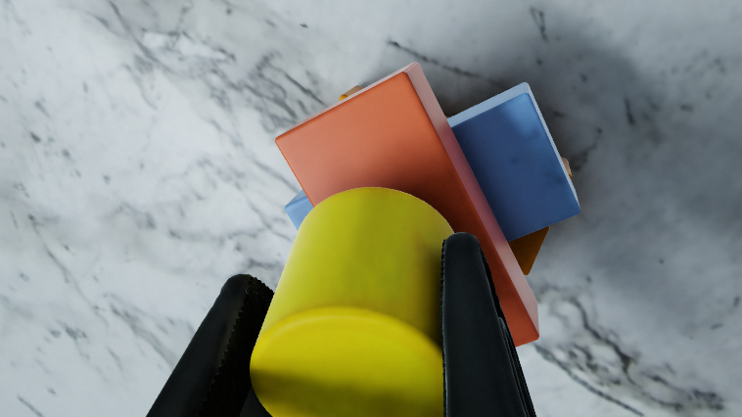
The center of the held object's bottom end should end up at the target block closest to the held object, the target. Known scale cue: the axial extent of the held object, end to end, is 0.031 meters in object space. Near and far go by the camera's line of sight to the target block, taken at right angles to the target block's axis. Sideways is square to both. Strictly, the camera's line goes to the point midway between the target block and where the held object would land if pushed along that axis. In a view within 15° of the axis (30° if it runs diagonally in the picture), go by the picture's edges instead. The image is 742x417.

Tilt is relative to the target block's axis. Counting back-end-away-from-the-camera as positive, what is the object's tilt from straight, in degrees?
10 degrees
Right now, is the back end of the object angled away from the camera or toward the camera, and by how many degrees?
Away from the camera, 10 degrees
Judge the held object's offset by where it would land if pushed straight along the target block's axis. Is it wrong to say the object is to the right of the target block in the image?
Yes
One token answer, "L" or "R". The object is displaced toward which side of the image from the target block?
L
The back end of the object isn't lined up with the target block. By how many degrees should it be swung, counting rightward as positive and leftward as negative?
-10°
